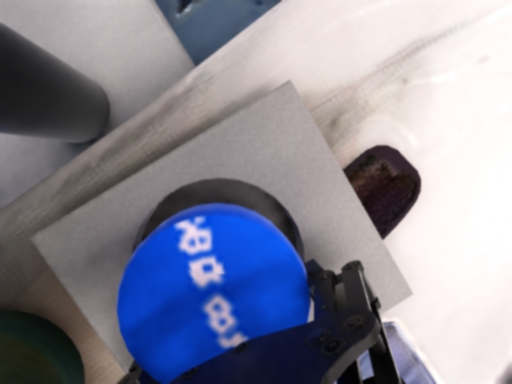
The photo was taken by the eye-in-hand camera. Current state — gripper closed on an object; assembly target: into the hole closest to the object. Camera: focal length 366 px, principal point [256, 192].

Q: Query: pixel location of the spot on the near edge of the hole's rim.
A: [224, 177]

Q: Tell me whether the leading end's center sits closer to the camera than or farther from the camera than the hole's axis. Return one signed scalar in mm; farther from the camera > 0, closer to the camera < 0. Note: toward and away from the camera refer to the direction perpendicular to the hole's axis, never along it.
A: +8.1

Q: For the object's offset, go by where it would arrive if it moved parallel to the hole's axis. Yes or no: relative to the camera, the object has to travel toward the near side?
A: Yes

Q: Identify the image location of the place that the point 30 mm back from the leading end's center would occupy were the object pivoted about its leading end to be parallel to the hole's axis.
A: [215, 311]

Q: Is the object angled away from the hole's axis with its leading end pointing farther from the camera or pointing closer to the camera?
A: closer

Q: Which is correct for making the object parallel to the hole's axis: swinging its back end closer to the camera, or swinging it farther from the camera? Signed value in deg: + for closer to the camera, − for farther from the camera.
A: +2

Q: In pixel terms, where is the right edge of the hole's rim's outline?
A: [305, 267]

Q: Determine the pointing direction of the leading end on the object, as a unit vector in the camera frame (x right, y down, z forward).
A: [-0.08, -0.12, 0.99]

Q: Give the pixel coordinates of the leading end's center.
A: [217, 284]

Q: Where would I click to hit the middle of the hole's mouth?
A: [219, 264]

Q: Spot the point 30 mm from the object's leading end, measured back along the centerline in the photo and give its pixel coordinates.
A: [215, 314]

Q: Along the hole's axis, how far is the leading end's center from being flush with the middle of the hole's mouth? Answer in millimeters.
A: 2.5 mm
